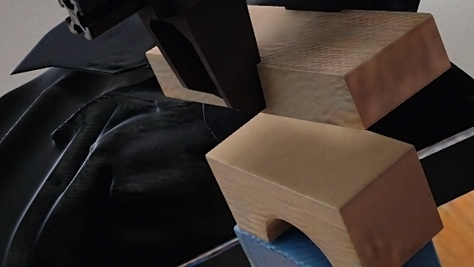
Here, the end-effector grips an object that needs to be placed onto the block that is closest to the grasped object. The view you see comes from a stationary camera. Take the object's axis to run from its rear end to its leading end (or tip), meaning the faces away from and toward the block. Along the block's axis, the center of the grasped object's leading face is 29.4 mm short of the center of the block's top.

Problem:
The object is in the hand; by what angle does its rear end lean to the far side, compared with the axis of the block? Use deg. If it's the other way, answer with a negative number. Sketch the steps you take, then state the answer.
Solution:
If it were straight, the object would be seen about 62° from end-on
It's seen about 70° from end-on
Its rear end leans 70 - 62 = 8° to the far side, so its leading end points to the near side
Final answer: +8
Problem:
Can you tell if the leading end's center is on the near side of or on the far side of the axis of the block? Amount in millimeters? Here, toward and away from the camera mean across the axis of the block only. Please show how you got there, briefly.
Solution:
Leading end at (294, 83), block at (303, 149)
Gap along the axis ≈ 29.4 mm
Pushed straight on, it lands at (331, 172)
Its miss has a component of 31.9 px to the near side
Scale that way ≈ 1.92 px/mm
Offset = 31.9 / 1.92 = 16.6 mm
Final answer: Near side, 16.6 mm
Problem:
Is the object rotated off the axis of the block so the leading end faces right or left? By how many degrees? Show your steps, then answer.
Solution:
Leading end at (294, 83)
10 mm back along its center line: (280, 50)
If it were straight, that would be at (281, 51)
The difference has a component of 0.3 px left
At about 3.93 px/mm, that's 0.3 / 3.93 = 0.1 mm
Its rear end leans asin(0.1 / 10) = 1° that way, so its leading end points right
Final answer: Right, 1 degree
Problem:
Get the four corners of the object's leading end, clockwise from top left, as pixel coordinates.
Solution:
(165, 96), (240, 47), (453, 68), (365, 131)
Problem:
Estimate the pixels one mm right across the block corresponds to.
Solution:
3.6
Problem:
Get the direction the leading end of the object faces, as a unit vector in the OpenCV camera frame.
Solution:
[0.39, 0.86, 0.34]
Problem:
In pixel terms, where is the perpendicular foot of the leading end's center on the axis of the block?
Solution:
(267, 63)
